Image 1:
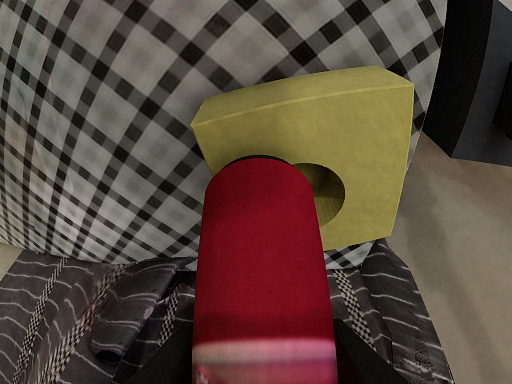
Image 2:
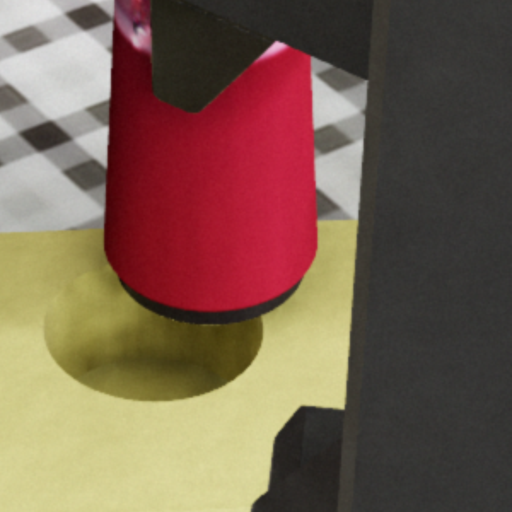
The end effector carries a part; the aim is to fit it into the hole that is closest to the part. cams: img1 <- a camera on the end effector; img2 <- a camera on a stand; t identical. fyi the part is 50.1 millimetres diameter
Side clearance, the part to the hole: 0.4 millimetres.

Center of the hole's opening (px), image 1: (299, 203)
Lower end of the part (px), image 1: (258, 192)
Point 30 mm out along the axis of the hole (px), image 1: (308, 249)
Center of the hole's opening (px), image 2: (153, 328)
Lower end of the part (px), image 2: (210, 266)
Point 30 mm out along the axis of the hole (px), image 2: (155, 226)
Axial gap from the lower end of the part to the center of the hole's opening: 2.6 mm
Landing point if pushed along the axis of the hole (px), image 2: (210, 274)
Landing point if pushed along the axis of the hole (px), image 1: (258, 188)
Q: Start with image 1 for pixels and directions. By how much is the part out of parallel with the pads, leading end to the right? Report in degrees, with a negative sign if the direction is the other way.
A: 0
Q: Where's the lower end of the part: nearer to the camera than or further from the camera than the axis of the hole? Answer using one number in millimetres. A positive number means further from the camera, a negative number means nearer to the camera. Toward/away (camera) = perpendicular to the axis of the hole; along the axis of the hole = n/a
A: -13.2
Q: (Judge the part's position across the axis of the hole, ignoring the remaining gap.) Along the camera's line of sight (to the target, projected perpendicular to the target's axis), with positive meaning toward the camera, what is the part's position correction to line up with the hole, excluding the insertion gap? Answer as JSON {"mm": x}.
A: {"mm": -13.2}
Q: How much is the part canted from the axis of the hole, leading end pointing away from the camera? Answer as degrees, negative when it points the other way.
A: -1
